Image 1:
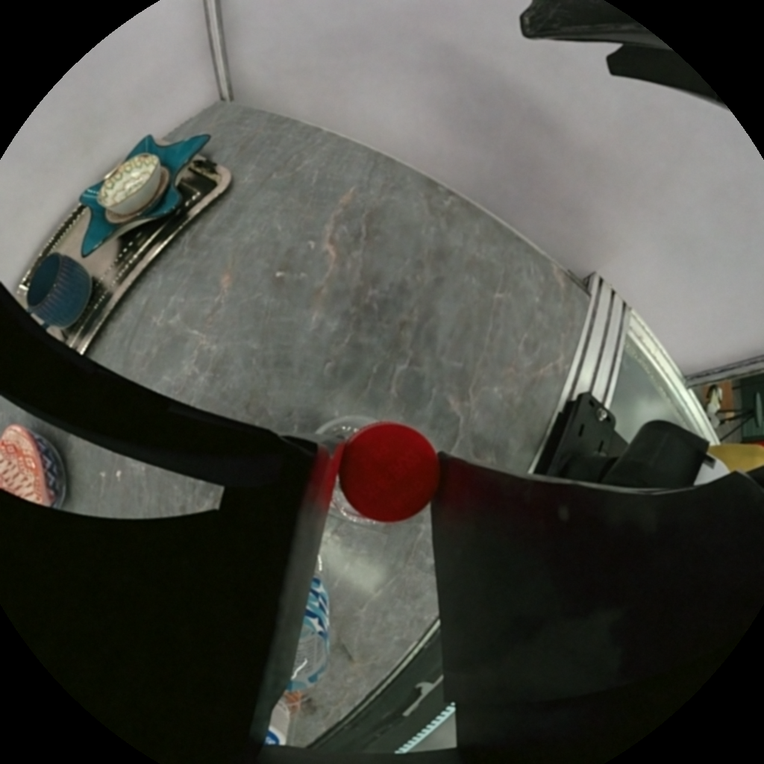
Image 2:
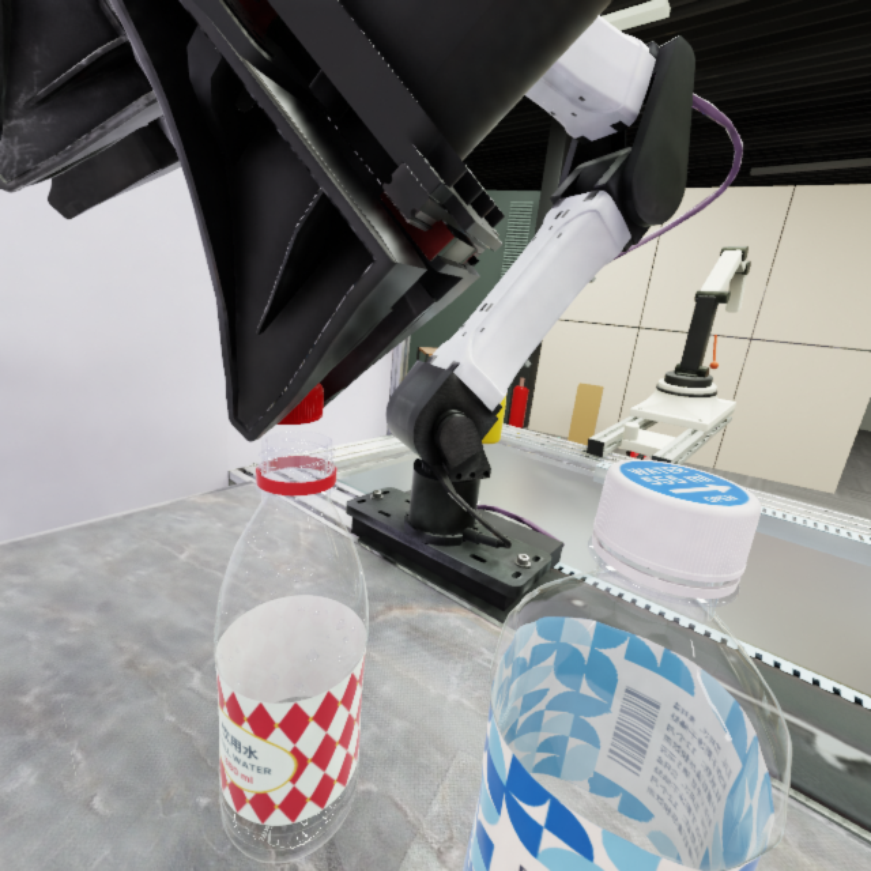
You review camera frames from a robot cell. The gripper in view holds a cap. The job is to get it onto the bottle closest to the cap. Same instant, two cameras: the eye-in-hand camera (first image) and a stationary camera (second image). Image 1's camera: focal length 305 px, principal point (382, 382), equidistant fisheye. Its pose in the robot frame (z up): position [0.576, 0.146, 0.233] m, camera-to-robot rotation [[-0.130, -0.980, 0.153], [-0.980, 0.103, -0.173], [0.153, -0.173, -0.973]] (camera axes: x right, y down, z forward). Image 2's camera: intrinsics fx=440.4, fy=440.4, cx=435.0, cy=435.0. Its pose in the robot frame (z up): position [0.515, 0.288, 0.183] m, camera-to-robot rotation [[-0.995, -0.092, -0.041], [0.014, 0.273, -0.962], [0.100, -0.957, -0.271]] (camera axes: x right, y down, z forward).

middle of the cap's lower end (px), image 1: (385, 468)
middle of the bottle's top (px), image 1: (369, 489)
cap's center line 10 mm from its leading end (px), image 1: (390, 474)
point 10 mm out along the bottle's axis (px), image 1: (373, 495)
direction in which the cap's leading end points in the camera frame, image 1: [-0.11, 0.12, 0.99]
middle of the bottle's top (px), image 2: (297, 440)
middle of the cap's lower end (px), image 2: (282, 412)
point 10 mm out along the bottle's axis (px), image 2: (298, 412)
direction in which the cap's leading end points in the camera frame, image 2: [-0.15, 0.94, 0.31]
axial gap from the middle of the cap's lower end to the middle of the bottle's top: 8.4 mm
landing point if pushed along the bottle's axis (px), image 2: (282, 434)
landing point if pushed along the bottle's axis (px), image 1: (381, 466)
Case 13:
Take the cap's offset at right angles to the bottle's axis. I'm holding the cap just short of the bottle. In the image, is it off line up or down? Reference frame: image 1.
up
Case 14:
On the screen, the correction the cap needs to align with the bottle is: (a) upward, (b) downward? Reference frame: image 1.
(b) downward
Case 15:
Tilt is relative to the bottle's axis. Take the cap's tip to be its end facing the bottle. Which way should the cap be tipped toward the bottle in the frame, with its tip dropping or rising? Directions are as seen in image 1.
dropping
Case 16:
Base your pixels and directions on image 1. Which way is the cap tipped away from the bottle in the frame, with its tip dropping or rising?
rising
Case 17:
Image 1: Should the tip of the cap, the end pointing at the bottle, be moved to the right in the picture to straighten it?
No
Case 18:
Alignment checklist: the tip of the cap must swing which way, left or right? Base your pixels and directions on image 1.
left
